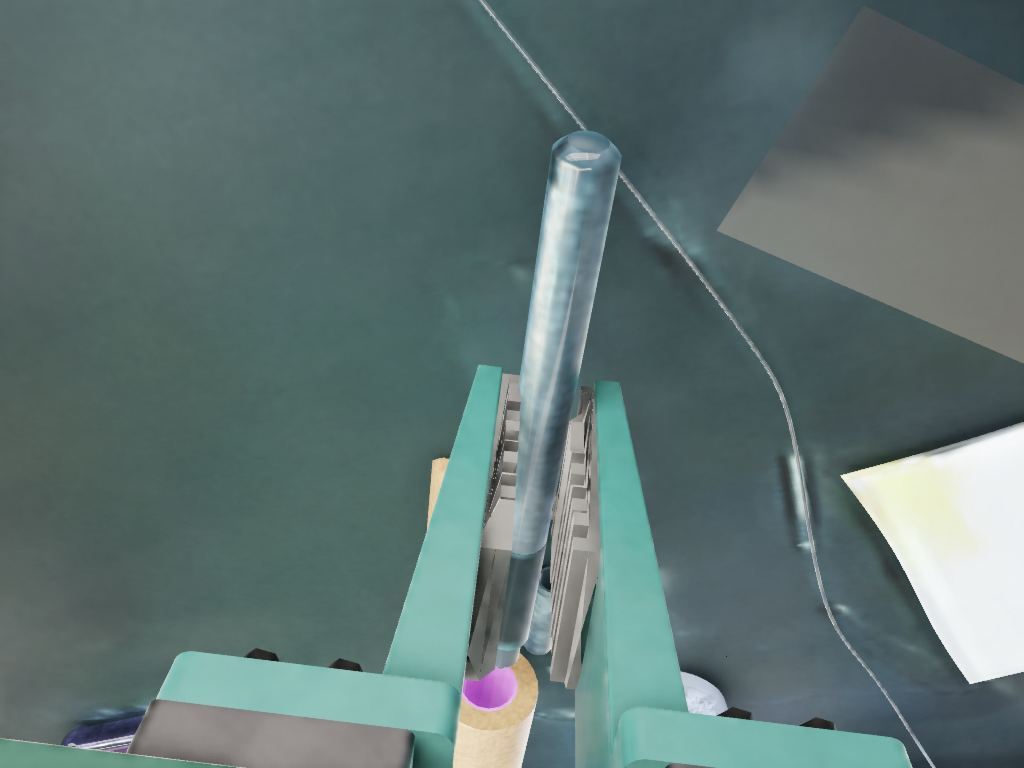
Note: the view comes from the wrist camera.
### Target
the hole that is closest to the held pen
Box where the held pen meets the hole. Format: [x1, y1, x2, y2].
[380, 568, 580, 768]
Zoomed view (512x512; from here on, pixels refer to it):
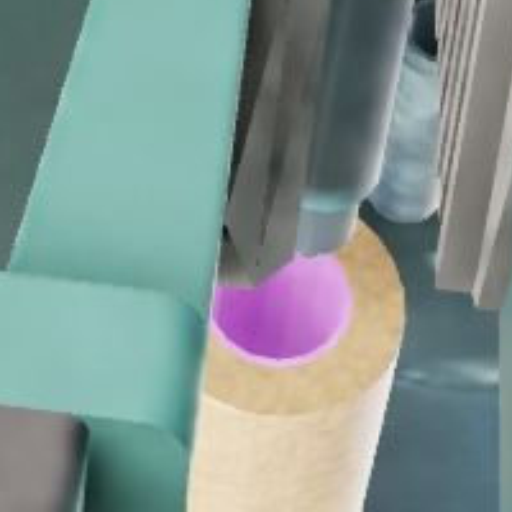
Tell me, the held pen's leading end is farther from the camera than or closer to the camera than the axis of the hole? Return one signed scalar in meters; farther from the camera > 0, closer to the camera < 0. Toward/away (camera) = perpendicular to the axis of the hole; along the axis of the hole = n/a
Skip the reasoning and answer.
+0.0006
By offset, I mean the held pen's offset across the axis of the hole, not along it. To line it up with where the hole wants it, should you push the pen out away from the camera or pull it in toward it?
Pull in
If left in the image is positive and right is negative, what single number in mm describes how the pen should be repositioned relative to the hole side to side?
+2.0 mm
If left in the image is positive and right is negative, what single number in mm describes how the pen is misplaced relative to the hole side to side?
-2.0 mm
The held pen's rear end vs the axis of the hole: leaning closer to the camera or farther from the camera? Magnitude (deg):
1.7 degrees closer
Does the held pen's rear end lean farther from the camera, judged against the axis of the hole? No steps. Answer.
no
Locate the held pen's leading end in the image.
[308, 254]
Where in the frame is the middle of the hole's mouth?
[276, 297]
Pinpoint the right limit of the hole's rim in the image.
[344, 309]
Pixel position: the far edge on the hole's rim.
[287, 238]
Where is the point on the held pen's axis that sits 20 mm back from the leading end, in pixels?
[331, 117]
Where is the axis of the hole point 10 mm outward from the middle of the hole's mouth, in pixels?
[287, 230]
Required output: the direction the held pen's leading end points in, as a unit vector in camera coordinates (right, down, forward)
[-0.10, 0.72, 0.68]
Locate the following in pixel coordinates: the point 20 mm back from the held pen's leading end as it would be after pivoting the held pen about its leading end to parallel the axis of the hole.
[334, 111]
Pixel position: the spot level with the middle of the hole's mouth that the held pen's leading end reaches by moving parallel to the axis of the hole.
[301, 295]
